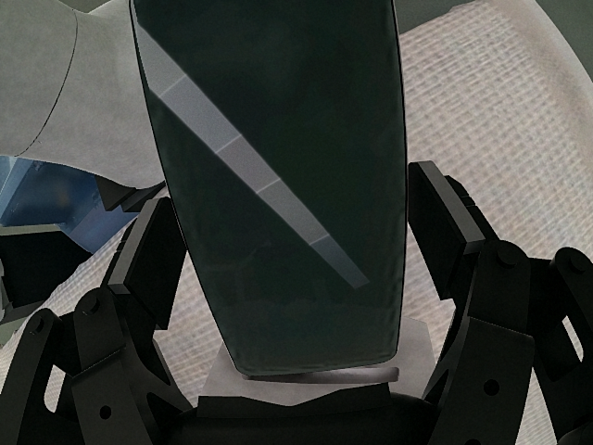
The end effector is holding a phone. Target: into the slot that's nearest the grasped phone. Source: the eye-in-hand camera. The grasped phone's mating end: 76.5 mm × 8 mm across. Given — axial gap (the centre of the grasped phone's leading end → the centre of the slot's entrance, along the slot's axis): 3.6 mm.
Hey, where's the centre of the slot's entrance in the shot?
[318, 376]
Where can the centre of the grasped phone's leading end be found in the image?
[316, 367]
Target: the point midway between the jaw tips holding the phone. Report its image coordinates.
[289, 196]
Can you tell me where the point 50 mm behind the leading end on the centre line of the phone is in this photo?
[303, 287]
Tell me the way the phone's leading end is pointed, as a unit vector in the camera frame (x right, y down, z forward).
[0.14, 0.89, 0.44]
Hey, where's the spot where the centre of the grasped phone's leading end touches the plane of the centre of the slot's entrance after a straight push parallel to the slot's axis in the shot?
[317, 371]
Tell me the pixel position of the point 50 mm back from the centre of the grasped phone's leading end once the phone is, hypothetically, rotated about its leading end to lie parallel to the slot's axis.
[301, 287]
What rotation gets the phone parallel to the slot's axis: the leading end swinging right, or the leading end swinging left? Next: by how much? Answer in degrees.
Right, 1°
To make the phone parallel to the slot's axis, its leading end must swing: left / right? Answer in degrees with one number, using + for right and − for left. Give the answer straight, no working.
1
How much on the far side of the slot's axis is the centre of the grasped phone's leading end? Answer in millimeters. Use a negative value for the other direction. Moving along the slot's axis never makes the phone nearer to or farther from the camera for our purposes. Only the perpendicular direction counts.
3
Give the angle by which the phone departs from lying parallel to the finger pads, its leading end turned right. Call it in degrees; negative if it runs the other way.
0
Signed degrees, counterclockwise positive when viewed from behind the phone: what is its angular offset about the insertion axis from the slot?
+9
